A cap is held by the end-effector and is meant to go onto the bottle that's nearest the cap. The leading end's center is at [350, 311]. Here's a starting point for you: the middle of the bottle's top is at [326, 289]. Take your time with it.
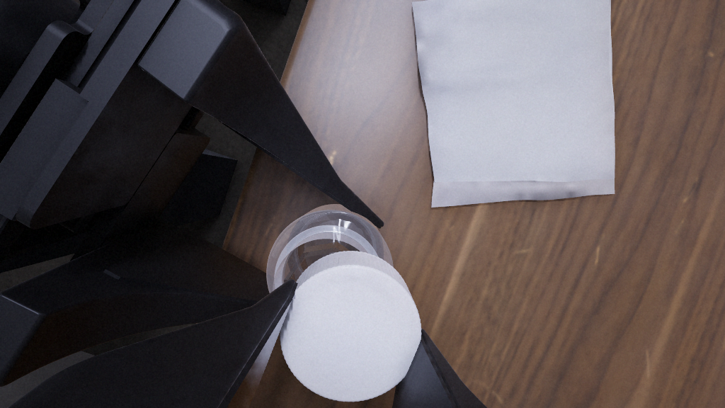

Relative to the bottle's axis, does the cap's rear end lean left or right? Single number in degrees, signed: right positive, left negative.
0.8

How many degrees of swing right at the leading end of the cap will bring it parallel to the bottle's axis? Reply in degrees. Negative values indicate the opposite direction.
0.8

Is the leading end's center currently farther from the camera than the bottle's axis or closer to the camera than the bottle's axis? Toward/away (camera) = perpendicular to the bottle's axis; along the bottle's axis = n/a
Farther

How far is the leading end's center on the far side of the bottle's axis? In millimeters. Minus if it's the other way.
5.0

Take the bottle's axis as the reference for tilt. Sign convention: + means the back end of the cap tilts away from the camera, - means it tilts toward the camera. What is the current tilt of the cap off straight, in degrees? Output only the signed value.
+2.6

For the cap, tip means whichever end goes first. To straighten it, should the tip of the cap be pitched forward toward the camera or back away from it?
The tip should be pitched back away from the camera.

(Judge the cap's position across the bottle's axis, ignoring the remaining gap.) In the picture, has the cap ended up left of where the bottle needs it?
No
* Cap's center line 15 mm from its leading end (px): [350, 331]
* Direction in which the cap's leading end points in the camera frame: [-0.03, -0.10, 0.99]
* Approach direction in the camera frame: [-0.03, -0.05, 1.00]

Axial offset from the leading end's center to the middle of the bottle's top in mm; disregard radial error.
Unclear from nearly end-on: probably 0 to 15 mm. A side view would help.
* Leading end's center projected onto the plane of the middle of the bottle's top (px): [350, 308]
